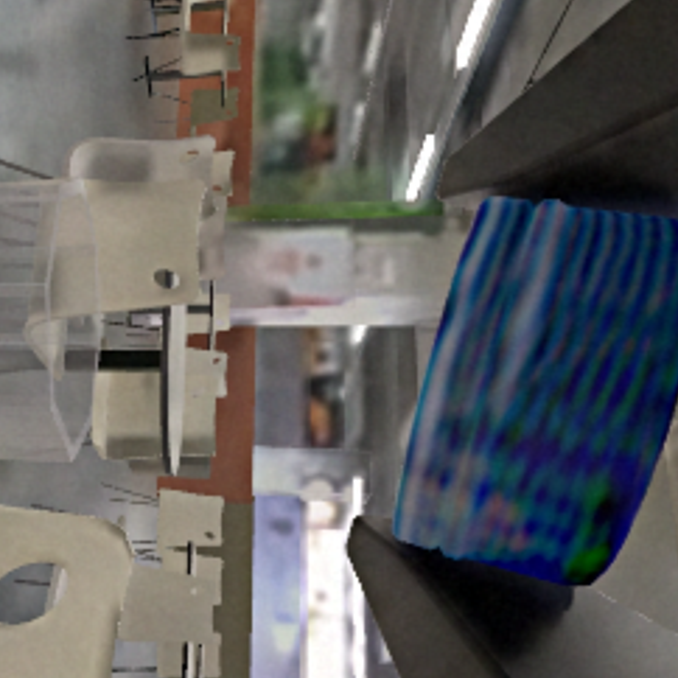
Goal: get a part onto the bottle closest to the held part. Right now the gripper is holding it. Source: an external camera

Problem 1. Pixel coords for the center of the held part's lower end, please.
(439, 371)
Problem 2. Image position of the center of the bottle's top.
(77, 319)
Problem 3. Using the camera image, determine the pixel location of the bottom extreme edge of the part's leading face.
(395, 534)
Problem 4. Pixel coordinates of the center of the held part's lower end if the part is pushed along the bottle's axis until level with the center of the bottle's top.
(89, 368)
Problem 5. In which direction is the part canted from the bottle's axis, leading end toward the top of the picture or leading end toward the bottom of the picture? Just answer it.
Up
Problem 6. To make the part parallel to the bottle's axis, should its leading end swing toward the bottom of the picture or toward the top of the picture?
Down
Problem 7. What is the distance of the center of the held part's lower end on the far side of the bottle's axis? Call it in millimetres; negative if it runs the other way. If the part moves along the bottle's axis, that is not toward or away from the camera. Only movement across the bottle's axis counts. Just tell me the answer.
7.0
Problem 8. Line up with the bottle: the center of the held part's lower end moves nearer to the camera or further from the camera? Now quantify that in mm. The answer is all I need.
Nearer, 7.0 mm
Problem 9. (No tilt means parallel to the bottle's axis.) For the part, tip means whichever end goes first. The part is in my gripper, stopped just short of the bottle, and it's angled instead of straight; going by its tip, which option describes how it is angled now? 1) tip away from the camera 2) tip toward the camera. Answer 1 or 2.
1
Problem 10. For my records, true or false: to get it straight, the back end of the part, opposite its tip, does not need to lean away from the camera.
False
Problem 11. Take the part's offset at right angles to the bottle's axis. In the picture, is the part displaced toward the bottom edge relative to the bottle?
Yes
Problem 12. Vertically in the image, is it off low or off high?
Low
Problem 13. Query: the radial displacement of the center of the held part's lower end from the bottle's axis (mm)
8.6 mm
